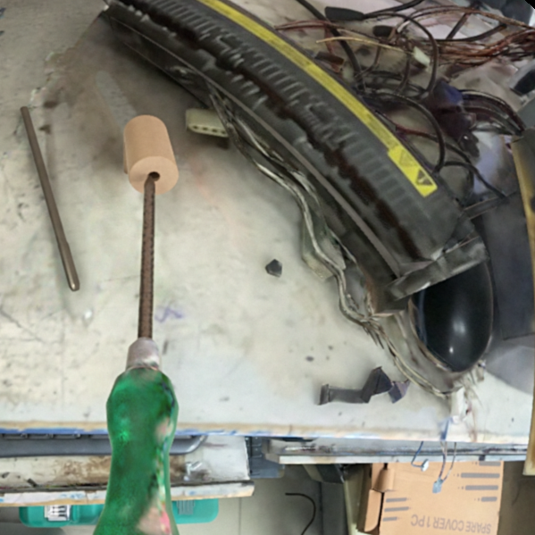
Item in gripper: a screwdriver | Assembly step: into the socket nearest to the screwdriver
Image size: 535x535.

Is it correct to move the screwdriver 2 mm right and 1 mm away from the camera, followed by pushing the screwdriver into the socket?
Not yet. Swing the screwdriver's back end 6° right, pivoting on its leading end. Then make that move, and guide it straight in.
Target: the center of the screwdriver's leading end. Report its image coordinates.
(149, 176)
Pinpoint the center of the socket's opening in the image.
(153, 176)
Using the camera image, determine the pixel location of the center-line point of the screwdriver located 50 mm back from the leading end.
(148, 252)
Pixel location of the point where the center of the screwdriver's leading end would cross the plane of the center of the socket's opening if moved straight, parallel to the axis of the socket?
(149, 175)
